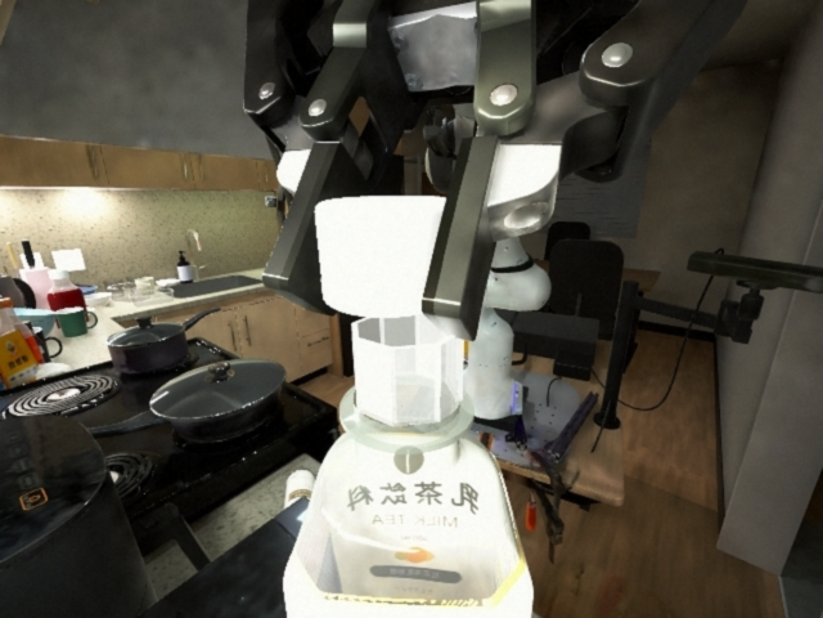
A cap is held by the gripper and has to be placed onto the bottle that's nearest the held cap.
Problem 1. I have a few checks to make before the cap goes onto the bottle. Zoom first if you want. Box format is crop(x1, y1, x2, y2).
crop(330, 170, 550, 390)
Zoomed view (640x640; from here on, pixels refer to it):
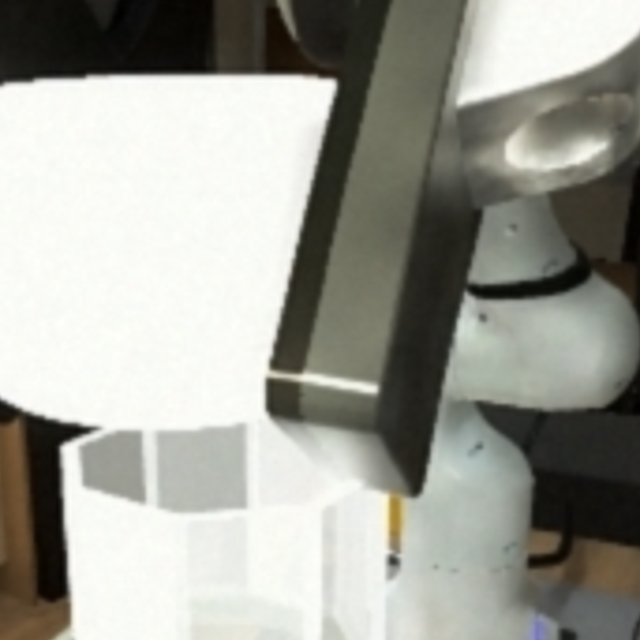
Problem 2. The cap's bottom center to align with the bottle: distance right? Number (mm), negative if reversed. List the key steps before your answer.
Bottom at [174, 360], bottle at [219, 454]
Gap along the axis ≈ 6.1 mm
Pushed straight on, it lands at [176, 429]
Its miss has a component of 42.9 px left
Scale that way ≈ 12.19 px/mm
Offset = 42.9 / 12.19 = 3.5 mm
Final answer: 3.5
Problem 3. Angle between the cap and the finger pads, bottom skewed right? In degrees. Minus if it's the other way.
1
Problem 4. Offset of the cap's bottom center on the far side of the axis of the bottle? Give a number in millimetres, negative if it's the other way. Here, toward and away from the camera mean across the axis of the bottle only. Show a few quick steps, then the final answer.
Bottom at [174, 360], bottle at [219, 454]
Gap along the axis ≈ 6.1 mm
Pushed straight on, it lands at [176, 429]
Its miss has a component of 26.2 px away from the camera
Scale that way ≈ 4.02 px/mm
Offset = 26.2 / 4.02 = 6.5 mm
Final answer: 6.5
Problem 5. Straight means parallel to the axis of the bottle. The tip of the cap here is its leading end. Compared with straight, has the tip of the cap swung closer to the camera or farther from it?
farther
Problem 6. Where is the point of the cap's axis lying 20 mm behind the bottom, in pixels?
[160, 114]
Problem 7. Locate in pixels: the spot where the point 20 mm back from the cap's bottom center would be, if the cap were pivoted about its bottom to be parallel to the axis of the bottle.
[166, 111]
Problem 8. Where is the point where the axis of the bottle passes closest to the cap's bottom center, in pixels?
[218, 381]
